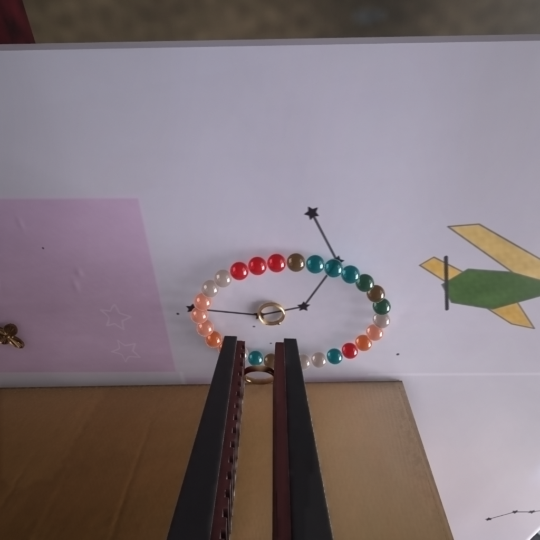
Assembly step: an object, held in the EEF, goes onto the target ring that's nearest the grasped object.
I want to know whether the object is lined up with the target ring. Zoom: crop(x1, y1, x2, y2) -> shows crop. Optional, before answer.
crop(170, 280, 320, 430)
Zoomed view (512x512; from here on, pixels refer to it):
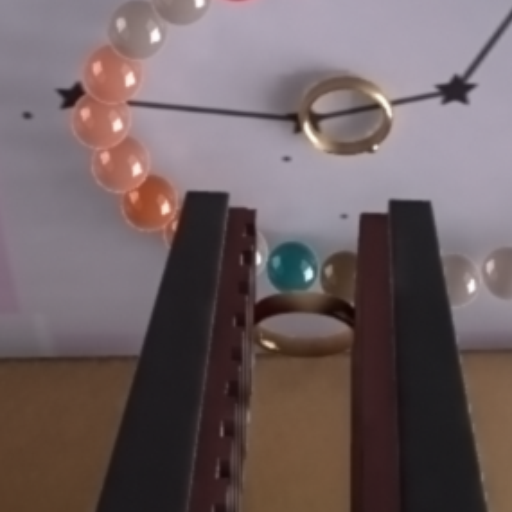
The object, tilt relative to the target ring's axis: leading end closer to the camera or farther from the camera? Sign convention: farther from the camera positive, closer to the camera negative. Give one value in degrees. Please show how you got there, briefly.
If it were straight, the object would be seen about 49° from end-on
It's seen about 65° from end-on
Its rear end leans 65 - 49 = 16° farther from the camera, so its leading end points closer to the camera
Answer: -16
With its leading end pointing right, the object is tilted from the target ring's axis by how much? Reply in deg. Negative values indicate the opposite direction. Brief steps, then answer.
Leading end at (301, 315)
10 mm back along its center line: (296, 405)
If it were straight, that would be at (298, 391)
The difference has a component of 2.0 px left
At about 9.61 px/mm, that's 2.0 / 9.61 = 0.2 mm
Its rear end leans asin(0.2 / 10) = 1° that way, so its leading end points right
Answer: 1
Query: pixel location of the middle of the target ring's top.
(347, 124)
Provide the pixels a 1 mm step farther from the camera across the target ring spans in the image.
5.8
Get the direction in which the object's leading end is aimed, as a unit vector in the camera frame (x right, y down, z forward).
[0.02, -0.75, 0.66]
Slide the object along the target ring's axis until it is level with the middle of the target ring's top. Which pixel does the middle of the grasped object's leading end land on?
(307, 122)
